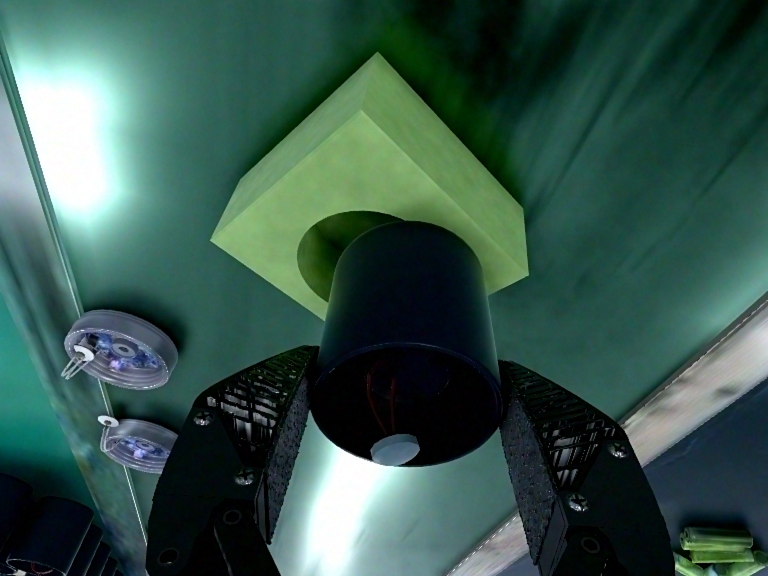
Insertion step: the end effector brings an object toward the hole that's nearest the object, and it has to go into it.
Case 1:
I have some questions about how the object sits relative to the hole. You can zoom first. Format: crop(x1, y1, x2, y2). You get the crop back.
crop(200, 120, 620, 540)
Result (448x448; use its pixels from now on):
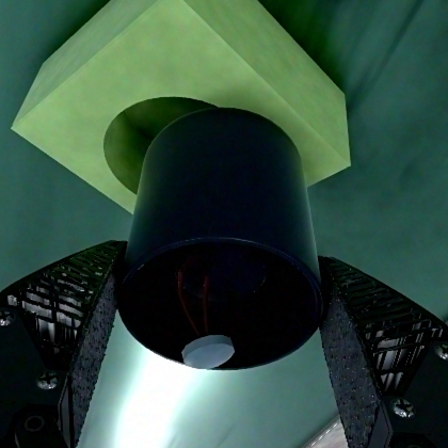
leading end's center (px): (222, 172)
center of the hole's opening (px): (181, 159)
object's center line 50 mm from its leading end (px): (220, 266)
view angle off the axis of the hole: 46°
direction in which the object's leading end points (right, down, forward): [0.05, -0.62, 0.78]
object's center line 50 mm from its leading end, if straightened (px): (209, 279)
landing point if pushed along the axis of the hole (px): (223, 163)
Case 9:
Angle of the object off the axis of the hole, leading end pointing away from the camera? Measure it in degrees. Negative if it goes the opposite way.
9
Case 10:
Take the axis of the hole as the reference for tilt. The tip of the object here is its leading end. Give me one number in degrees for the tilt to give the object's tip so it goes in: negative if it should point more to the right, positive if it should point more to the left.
-3°
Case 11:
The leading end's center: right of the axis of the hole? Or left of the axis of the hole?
right
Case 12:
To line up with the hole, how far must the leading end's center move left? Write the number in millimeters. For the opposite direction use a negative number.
17.0
